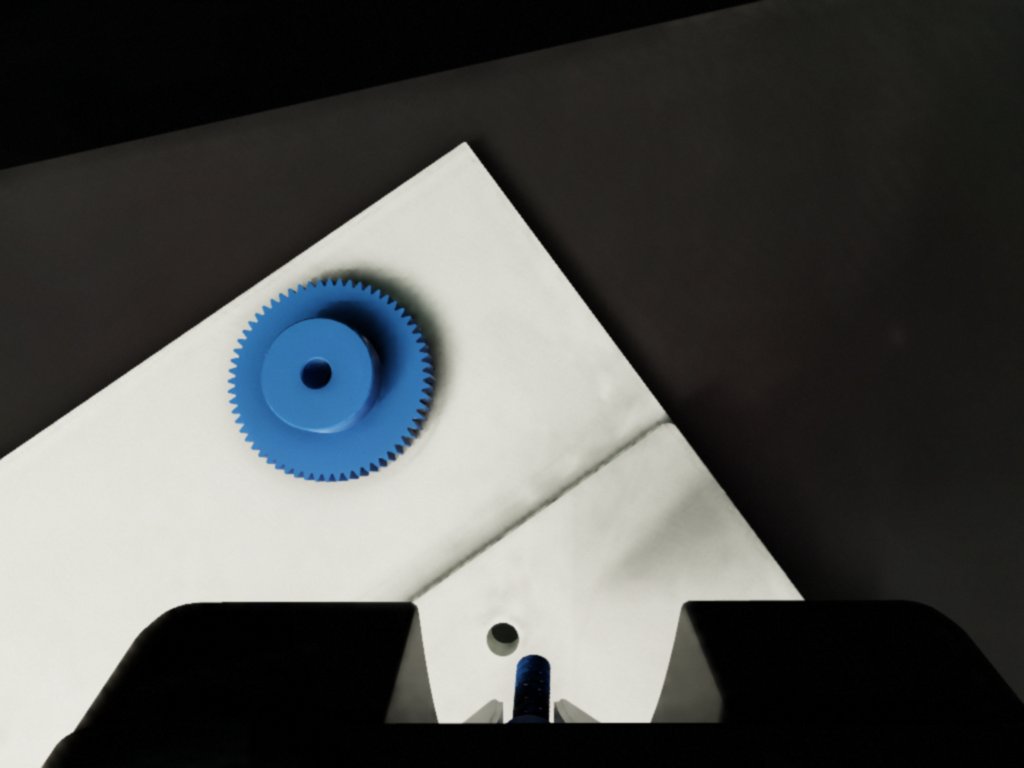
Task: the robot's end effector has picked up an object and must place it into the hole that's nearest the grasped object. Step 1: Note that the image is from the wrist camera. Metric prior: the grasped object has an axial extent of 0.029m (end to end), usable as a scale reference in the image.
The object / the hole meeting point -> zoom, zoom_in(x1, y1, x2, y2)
zoom_in(440, 600, 590, 750)
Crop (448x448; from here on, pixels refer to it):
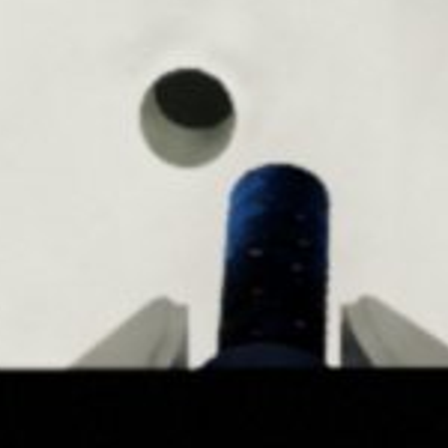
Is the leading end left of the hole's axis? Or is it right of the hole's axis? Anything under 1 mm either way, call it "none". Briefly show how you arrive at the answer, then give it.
Leading end at (279, 199), hole at (187, 117)
Gap along the axis ≈ 26.9 mm
Pushed straight in, it lands at (285, 119)
Its miss has a component of 97.6 px right
Scale that way ≈ 10.68 px/mm
Offset = 97.6 / 10.68 = 9.1 mm
So: Right
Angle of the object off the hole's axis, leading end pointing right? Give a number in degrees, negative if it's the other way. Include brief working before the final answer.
Leading end at (279, 199)
10 mm back along its center line: (274, 295)
If it were straight, that would be at (277, 235)
The difference has a component of 3.0 px left
At about 13.17 px/mm, that's 3.0 / 13.17 = 0.2 mm
Its back end leans asin(0.2 / 10) = 1° that way, so its leading end points right
So: 1
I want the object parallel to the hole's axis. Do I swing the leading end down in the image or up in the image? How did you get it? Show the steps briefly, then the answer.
Leading end at (279, 199)
10 mm back along its center line: (274, 295)
If it were straight, that would be at (277, 235)
The difference has a component of 64.8 px down in the image
At about 13.81 px/mm, that's 64.8 / 13.81 = 4.7 mm
Its back end leans asin(4.7 / 10) = 28° that way, so its leading end points up in the image
So: Down
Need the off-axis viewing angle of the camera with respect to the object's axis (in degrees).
43
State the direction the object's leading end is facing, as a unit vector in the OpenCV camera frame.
[0.07, -0.35, 0.93]
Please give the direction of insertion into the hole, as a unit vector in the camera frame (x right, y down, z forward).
[0.05, 0.13, 0.99]
